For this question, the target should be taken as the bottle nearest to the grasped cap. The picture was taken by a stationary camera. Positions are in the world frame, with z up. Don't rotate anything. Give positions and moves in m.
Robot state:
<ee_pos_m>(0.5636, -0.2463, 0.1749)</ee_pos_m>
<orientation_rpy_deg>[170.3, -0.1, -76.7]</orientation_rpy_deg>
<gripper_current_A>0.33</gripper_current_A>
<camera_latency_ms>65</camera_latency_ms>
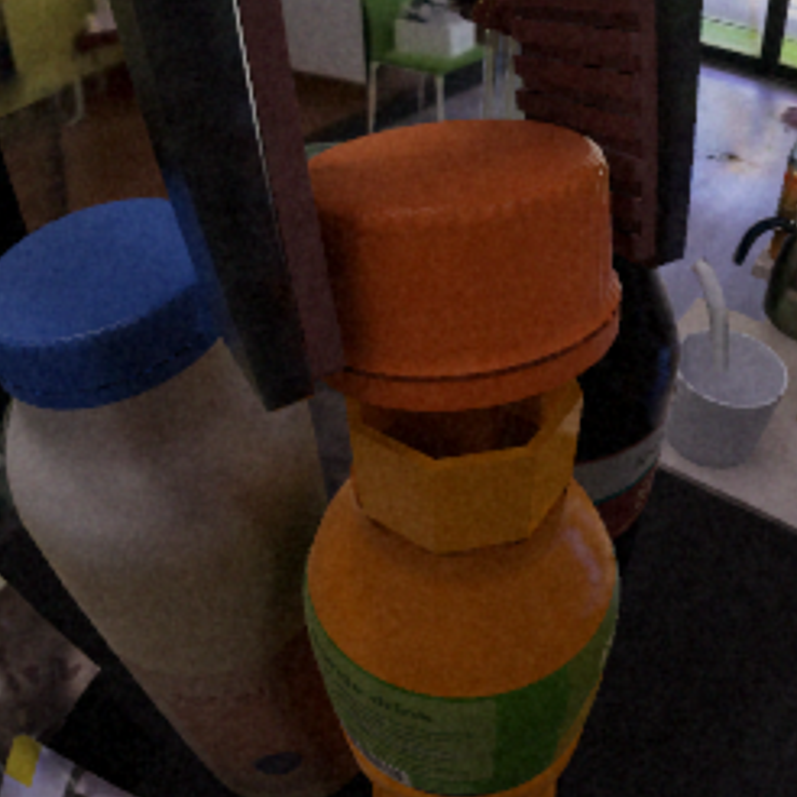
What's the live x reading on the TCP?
0.5636
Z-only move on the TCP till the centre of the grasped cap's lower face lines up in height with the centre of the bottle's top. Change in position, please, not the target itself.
(0.0000, 0.0000, -0.0079)
